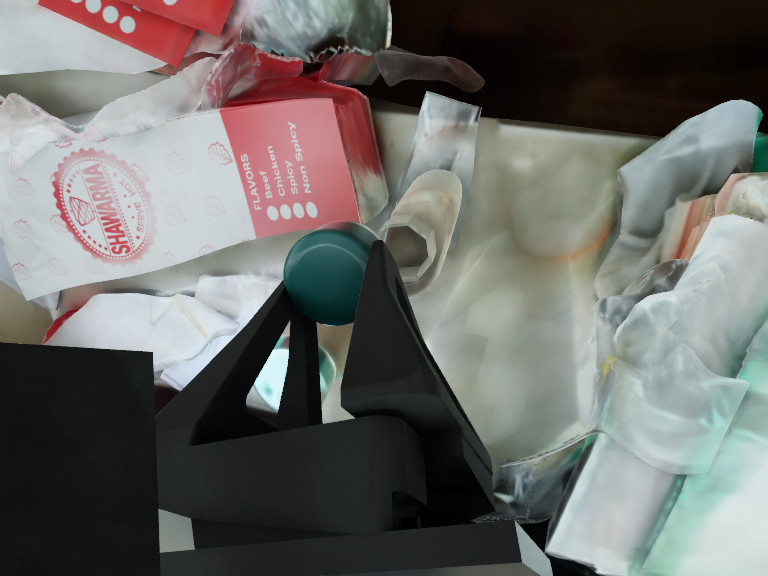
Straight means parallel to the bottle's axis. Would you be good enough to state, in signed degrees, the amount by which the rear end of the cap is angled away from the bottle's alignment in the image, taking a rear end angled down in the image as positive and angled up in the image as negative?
-3°
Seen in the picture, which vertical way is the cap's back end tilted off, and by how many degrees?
Up, 3°
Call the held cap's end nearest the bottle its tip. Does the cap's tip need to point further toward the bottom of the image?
No
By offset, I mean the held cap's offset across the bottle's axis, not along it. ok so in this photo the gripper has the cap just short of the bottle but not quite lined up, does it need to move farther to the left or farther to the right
farther to the right
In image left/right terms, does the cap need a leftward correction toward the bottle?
No
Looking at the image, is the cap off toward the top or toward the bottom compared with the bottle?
It's off toward the top of the image.
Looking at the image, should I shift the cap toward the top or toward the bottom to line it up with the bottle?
Shift it toward the bottom of the image.
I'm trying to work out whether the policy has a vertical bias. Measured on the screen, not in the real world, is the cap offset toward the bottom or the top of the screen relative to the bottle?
Top
